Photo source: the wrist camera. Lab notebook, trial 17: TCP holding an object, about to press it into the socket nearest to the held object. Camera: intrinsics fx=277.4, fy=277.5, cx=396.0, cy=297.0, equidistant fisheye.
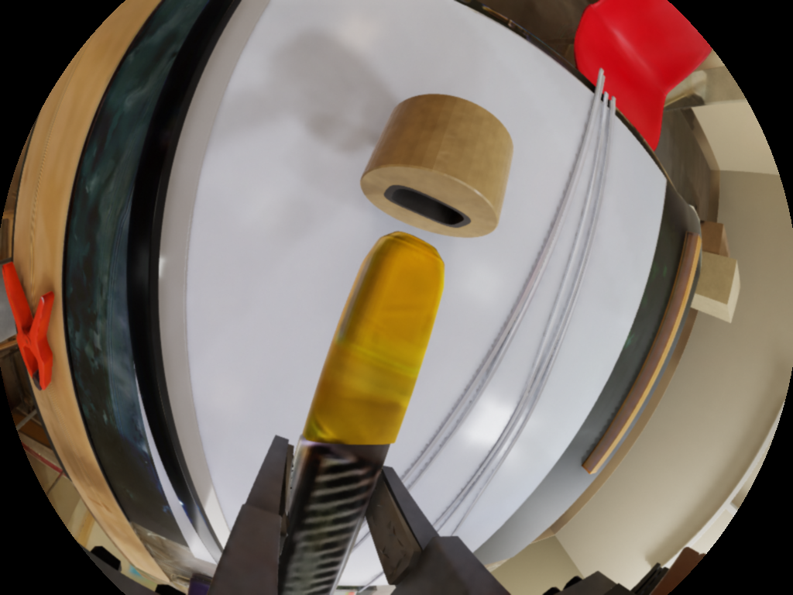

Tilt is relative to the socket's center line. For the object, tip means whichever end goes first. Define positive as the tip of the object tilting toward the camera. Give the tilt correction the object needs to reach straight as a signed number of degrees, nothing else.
15
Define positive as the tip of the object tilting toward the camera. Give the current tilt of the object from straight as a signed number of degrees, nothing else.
-15
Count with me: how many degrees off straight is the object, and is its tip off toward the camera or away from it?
15 degrees, away from the camera.
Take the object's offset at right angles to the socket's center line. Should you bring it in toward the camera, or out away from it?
Out away from it
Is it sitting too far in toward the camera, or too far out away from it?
Too far in toward the camera
